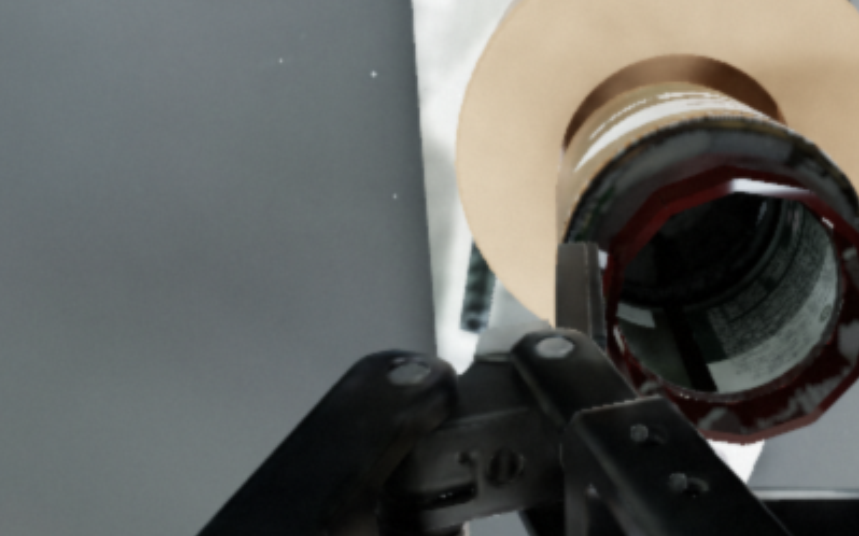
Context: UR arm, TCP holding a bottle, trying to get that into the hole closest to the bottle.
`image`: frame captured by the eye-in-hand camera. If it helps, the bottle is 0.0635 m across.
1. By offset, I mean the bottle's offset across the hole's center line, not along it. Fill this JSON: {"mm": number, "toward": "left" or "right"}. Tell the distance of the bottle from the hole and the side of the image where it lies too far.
{"mm": 3, "toward": "left"}
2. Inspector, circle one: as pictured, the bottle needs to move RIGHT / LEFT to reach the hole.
Right
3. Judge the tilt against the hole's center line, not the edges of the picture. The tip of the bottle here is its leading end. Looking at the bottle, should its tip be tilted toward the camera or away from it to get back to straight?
toward
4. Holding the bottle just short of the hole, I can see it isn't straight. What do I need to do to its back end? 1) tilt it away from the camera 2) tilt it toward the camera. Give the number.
1
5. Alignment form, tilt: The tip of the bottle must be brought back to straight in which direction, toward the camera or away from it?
The tip must be brought back 10° toward the camera.
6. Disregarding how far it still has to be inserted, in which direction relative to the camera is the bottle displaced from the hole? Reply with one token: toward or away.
away
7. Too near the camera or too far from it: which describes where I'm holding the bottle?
Too far from it.
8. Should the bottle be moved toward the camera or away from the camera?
toward the camera
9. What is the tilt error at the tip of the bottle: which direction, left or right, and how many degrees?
Left, 6°
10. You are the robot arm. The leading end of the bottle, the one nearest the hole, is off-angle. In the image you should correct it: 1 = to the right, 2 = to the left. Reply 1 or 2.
1
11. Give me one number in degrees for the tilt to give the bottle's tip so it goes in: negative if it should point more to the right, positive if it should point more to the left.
-6°
